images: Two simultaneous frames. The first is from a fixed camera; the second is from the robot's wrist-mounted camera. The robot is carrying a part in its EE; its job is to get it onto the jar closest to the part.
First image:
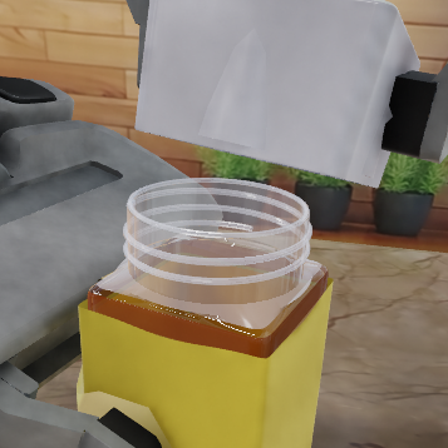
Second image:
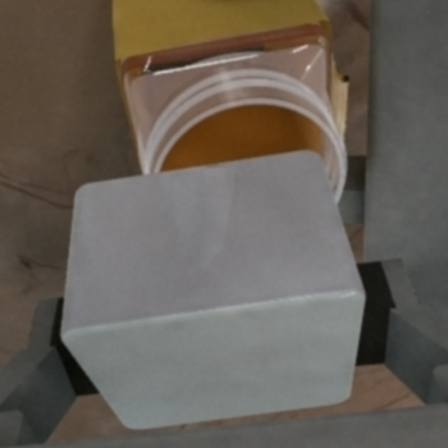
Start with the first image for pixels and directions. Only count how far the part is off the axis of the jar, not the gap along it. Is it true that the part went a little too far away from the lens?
No
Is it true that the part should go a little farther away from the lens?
Yes
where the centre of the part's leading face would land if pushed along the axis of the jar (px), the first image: (262, 207)
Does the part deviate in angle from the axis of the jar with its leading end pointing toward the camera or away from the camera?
toward
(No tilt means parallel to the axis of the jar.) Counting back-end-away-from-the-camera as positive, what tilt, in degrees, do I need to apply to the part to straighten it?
-13.7 degrees
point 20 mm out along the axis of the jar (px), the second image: (263, 241)
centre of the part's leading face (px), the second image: (210, 238)
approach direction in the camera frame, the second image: [-0.12, -0.68, 0.73]
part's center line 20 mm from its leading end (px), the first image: (285, 80)
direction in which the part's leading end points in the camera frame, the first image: [-0.23, 0.95, 0.21]
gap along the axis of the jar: 12 mm
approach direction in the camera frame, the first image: [-0.06, 0.90, 0.44]
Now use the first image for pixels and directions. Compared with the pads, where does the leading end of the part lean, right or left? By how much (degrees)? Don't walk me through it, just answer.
right, 1.2 degrees
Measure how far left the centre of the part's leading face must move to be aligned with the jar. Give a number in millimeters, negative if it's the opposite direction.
11
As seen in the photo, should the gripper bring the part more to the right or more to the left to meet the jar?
It should bring it more to the left.
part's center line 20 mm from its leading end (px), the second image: (218, 313)
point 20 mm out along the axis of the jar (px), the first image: (222, 125)
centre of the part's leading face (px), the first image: (266, 161)
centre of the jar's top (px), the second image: (249, 190)
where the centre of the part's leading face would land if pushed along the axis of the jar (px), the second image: (204, 207)
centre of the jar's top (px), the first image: (219, 202)
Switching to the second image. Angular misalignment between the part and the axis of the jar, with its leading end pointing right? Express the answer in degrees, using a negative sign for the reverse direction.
4.6
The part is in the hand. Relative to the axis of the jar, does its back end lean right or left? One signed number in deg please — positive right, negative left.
-4.6
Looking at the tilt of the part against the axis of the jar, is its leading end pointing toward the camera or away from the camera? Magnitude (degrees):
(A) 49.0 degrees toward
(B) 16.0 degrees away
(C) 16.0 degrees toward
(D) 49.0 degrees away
C
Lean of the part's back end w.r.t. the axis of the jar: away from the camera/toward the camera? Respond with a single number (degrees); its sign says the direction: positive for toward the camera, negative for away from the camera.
-16.0
